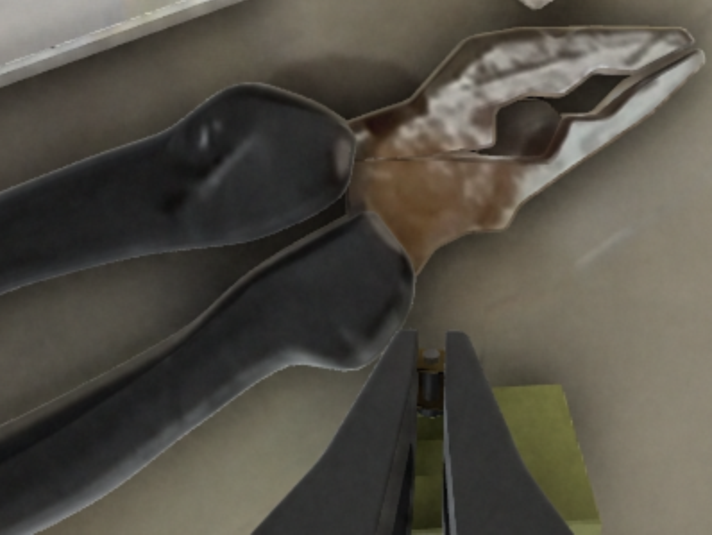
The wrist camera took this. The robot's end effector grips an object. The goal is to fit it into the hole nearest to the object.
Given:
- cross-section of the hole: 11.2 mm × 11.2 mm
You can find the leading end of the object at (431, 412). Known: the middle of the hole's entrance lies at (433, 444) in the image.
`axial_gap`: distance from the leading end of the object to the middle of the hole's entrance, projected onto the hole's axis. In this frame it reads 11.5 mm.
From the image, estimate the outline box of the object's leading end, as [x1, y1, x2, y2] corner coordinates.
[415, 402, 447, 422]
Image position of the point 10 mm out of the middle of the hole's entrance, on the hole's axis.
(432, 402)
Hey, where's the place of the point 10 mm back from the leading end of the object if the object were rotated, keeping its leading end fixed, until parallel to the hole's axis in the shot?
(431, 365)
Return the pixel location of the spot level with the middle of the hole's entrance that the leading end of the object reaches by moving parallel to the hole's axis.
(432, 461)
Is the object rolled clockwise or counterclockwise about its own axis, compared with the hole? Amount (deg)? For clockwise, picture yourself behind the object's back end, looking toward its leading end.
clockwise, 10°
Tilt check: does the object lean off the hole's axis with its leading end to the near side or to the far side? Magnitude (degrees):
near side, 13°
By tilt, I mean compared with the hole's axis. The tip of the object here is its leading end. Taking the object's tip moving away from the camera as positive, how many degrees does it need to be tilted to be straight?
13°
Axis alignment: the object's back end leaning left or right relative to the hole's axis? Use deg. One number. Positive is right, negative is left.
0
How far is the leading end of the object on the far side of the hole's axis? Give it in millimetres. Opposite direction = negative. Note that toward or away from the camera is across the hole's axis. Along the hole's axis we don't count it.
-3.2
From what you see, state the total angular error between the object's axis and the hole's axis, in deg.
13°
